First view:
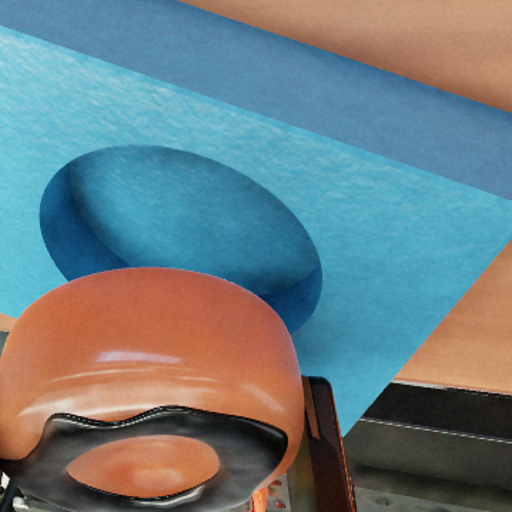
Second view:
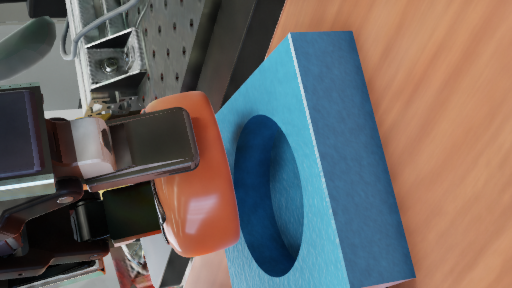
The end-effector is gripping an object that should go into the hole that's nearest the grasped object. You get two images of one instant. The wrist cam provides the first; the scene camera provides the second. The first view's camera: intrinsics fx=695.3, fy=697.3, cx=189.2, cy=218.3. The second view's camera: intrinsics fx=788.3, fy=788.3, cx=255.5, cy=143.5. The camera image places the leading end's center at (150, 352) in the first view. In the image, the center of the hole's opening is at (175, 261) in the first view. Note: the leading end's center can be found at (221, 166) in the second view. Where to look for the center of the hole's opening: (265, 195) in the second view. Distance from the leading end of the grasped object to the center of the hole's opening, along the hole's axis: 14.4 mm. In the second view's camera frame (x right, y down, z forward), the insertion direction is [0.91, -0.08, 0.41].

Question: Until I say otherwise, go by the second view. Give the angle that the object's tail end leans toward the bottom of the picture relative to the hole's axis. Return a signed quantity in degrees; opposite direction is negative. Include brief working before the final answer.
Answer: Leading end at (221, 166)
20 mm back along its center line: (169, 178)
If it were straight, that would be at (170, 171)
The difference has a component of 6.8 px toward the bottom of the picture
At about 2.73 px/mm, that's 6.8 / 2.73 = 2.5 mm
Its tail end leans asin(2.5 / 20) = 7° that way, so its leading end points toward the top of the picture
Answer: +7

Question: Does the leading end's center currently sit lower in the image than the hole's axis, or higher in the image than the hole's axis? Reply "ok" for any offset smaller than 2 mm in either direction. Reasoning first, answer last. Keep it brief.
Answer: Leading end at (221, 166), hole at (265, 195)
Gap along the axis ≈ 14.4 mm
Pushed straight in, it lands at (256, 162)
Its miss has a component of 33.8 px toward the top of the picture
Scale that way ≈ 2.65 px/mm
Offset = 33.8 / 2.65 = 12.8 mm
Answer: higher

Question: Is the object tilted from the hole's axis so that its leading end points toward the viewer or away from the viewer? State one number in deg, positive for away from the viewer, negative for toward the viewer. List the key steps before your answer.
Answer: If it were straight, the object would be seen about 69° from end-on
It's seen about 85° from end-on
Its tail end leans 85 - 69 = 16° away from the viewer, so its leading end points toward the viewer
Answer: -16

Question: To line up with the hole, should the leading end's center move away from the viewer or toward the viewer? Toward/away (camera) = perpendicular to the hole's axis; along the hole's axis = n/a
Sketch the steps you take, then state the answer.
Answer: The second view: leading end at (221, 166), hole at (265, 195)
The first view: leading end at (150, 352), hole at (175, 261)
Let g be the gap along the axis, d the offset away from the second view's camera, and s the offset downward in the second view
s ≈ -12.8 mm
In the second view it looks 14.9 mm out along the axis: 0.91 g + 0.41 d + 0.01 s = 14.9
In the first view it looks 2.2 mm across the axis (right is positive): 0.98 d + 0.18 s = 2.2
Solving: g = 14.4 mm, d = 4.6 mm
Answer: toward
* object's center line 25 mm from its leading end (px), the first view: (149, 467)
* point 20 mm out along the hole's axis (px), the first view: (145, 337)
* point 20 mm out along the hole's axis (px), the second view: (215, 201)
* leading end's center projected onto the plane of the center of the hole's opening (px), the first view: (170, 299)

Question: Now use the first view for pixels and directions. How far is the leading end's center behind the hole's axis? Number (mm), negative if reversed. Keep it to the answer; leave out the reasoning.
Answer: +13.4

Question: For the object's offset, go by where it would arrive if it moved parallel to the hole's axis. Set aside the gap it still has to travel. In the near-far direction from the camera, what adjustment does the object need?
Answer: Move it nearer the camera.
